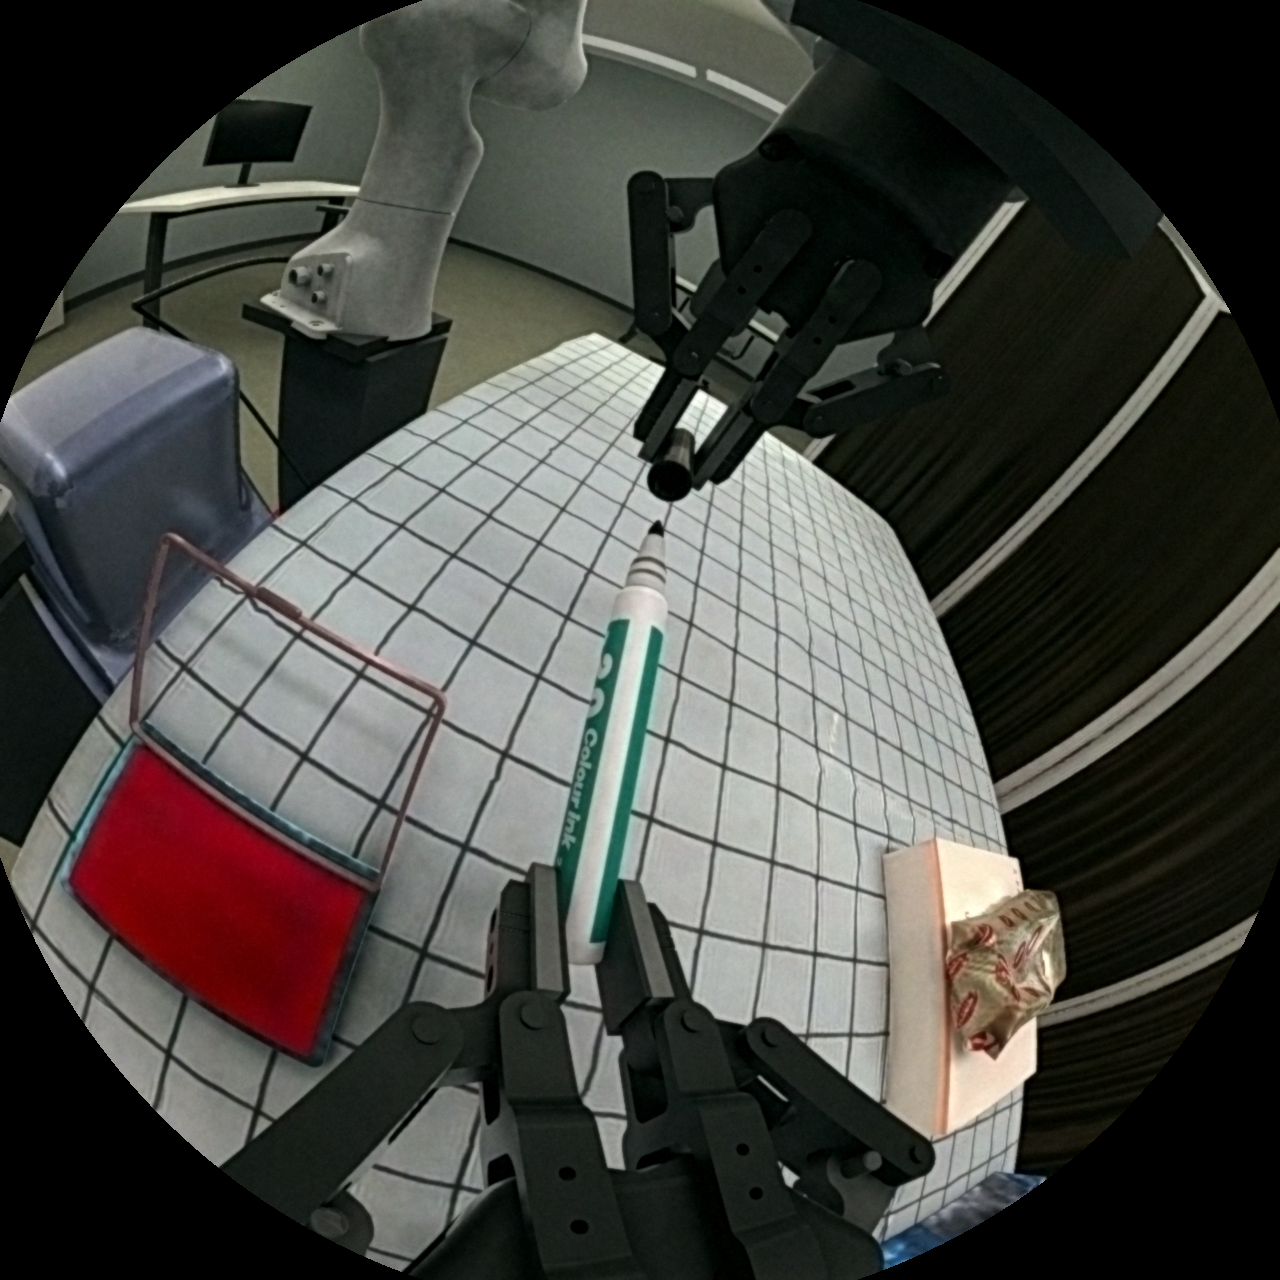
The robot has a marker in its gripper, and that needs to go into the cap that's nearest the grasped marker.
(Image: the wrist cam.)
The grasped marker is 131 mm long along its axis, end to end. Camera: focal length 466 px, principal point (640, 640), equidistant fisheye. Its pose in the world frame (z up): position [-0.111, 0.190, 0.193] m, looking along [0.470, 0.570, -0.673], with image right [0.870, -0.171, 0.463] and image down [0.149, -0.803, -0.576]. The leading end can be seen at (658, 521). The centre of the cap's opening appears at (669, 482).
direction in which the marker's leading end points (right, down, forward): [0.18, -0.90, 0.40]

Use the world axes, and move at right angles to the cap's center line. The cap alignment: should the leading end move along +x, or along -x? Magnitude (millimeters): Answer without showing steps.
-x, 1.8 mm

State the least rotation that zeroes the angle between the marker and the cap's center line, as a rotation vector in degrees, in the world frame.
[-19, 7, -8]
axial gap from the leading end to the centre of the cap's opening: 15.8 mm
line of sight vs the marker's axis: 52°

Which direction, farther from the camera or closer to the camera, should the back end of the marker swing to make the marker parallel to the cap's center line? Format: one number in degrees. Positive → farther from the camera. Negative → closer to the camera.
-22

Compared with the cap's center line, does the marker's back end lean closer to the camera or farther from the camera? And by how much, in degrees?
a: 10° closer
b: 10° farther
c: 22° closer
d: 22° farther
d

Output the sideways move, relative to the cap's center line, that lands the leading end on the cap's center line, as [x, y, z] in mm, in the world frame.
[-1.8, 0.8, 7.1]
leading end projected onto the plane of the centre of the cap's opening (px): (664, 500)

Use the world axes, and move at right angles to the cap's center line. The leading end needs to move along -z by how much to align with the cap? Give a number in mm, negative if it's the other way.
-7.1
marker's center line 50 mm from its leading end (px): (629, 661)
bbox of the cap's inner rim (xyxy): [651, 465, 687, 498]

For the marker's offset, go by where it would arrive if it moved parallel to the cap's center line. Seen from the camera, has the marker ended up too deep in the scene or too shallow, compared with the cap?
Too deep

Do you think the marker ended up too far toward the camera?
No
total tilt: 22°
